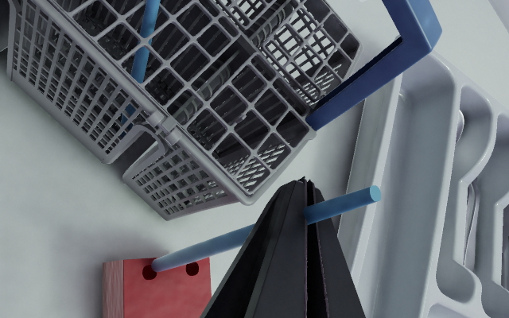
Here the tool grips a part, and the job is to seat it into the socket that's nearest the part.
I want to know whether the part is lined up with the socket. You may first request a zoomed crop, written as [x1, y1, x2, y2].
[110, 210, 210, 310]
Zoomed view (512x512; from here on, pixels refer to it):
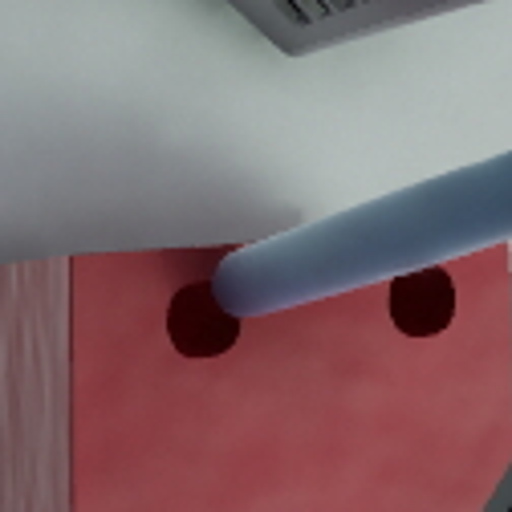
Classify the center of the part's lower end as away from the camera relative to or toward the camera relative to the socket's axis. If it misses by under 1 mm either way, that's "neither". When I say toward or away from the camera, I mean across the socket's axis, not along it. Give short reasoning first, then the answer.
Leading end at [245, 284], socket at [204, 319]
Gap along the axis ≈ 4.1 mm
Pushed straight in, it lands at [234, 284]
Its miss has a component of 29.7 px away from the camera
Scale that way ≈ 8.73 px/mm
Offset = 29.7 / 8.73 = 3.4 mm
=> Away
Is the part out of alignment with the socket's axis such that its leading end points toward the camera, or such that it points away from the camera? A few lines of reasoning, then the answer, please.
Leading end at [245, 284]
50 mm back along its center line: [381, 238]
If it were straight, that would be at [415, 270]
The difference has a component of 32.6 px toward the camera
At about 10.2 px/mm, that's 32.6 / 10.2 = 3.2 mm
Its back end leans asin(3.2 / 50) = 4° that way, so its leading end points away from the camera
=> Away
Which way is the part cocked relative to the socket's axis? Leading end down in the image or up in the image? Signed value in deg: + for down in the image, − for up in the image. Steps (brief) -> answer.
Leading end at [245, 284]
50 mm back along its center line: [381, 238]
If it were straight, that would be at [415, 270]
The difference has a component of 33.7 px up in the image
At about 11.12 px/mm, that's 33.7 / 11.12 = 3.0 mm
Its back end leans asin(3.0 / 50) = 3° that way, so its leading end points down in the image
=> 3
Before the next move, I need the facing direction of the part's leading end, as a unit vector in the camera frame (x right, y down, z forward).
[-0.44, 0.30, 0.85]
